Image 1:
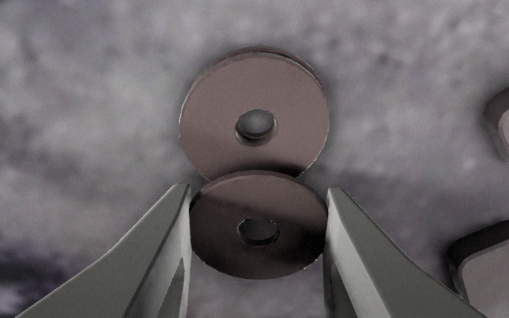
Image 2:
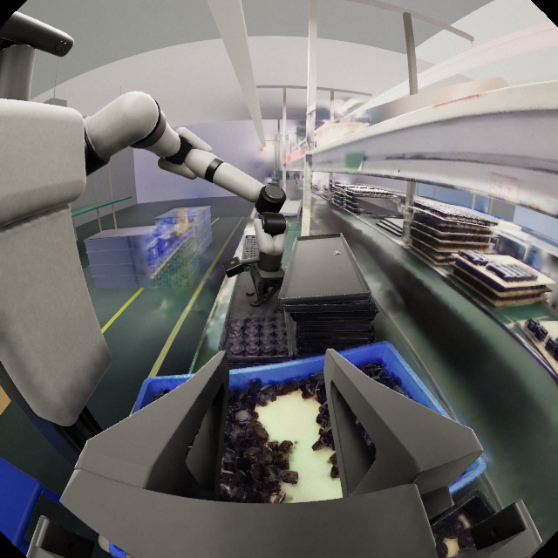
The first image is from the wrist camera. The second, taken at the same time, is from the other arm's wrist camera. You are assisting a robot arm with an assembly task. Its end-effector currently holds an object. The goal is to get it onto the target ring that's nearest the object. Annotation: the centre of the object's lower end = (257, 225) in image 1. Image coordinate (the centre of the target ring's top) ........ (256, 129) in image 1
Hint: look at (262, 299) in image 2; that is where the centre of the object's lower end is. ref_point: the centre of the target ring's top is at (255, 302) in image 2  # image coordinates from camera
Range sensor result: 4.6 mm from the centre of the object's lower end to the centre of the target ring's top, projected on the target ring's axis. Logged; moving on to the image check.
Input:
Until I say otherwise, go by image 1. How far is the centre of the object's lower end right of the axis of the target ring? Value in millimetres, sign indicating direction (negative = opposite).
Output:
-5.1

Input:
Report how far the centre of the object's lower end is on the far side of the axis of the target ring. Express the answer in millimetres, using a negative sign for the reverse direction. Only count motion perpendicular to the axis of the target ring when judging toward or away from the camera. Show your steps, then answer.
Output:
Image 1: leading end at (257, 225), target ring at (256, 129)
Image 2: leading end at (262, 299), target ring at (255, 302)
Let g be the gap along the axis, d the offset away from image 1's camera, and s the offset to the right in image 1
s ≈ -5.1 mm
In image 1 it looks 18.4 mm out along the axis: 0.46 g + 0.88 d + 0.04 s = 18.4
In image 2 it looks 6.6 mm out along the axis: 0.87 g + 0.25 d + 0.42 s = 6.6
Solving: g = 4.7 mm, d = 18.7 mm
So: 18.7

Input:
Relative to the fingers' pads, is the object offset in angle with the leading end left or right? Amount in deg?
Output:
0°

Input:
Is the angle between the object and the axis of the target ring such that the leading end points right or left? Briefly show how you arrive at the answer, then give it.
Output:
Leading end at (257, 225)
10 mm back along its center line: (257, 262)
If it were straight, that would be at (266, 256)
The difference has a component of 10.6 px left
At about 5.33 px/mm, that's 10.6 / 5.33 = 2.0 mm
Its rear end leans asin(2.0 / 10) = 12° that way, so its leading end points right
So: right

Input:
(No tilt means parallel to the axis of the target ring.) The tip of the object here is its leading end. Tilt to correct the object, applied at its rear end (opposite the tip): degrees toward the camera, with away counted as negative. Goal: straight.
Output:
6°

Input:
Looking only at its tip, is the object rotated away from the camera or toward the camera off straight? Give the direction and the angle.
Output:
Toward the camera, 6°
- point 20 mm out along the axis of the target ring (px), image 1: (274, 183)
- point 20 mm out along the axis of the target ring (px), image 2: (255, 295)
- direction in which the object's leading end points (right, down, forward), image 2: [-0.21, 0.85, 0.49]
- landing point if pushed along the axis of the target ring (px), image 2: (262, 301)
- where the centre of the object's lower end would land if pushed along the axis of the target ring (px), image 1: (254, 212)

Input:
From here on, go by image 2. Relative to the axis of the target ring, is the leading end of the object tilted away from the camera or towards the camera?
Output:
away
